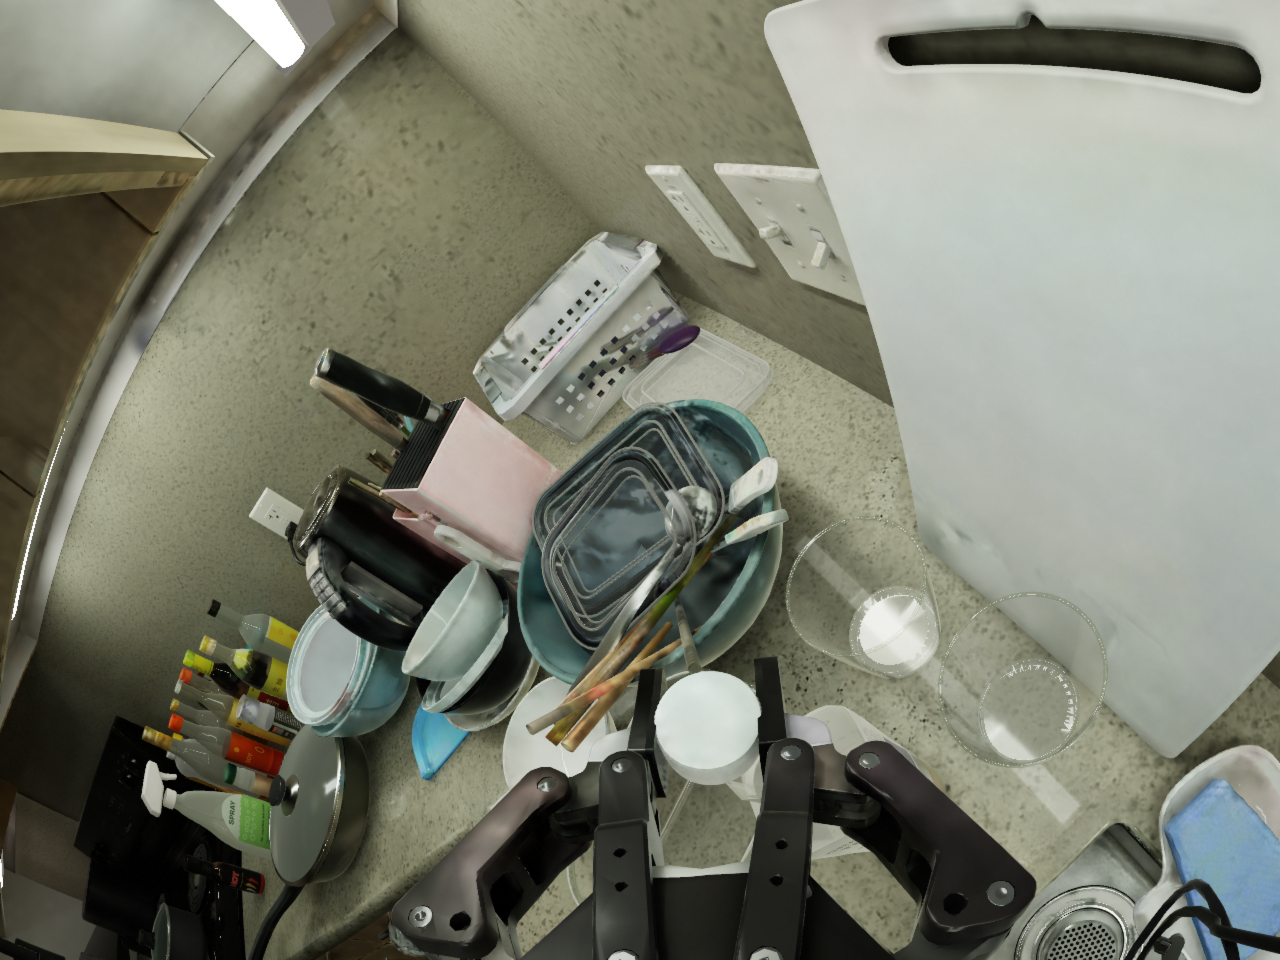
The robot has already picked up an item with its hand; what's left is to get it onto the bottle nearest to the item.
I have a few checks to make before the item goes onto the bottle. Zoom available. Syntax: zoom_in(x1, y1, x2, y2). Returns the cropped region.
zoom_in(620, 620, 870, 870)
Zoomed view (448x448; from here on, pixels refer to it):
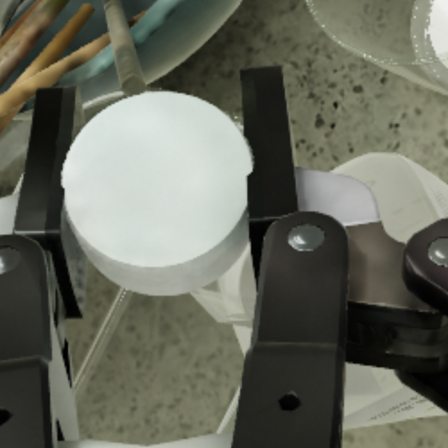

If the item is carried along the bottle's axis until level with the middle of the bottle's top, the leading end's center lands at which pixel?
x=267, y=243

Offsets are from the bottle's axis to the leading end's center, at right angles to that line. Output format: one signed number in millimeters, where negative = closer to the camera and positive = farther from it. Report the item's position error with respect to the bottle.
-4.2

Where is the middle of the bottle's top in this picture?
x=240, y=263

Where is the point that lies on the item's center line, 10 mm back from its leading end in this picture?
x=160, y=191

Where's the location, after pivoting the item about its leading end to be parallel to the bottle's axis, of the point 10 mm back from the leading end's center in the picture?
x=133, y=198

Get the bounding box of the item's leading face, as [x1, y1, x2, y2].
[76, 128, 257, 296]

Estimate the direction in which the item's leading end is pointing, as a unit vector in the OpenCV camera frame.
[0.19, 0.68, 0.70]

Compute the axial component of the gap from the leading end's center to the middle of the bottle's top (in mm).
38.2

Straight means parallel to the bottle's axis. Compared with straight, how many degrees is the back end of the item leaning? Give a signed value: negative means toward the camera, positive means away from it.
-23°

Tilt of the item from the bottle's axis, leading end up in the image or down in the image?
Down

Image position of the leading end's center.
x=166, y=210
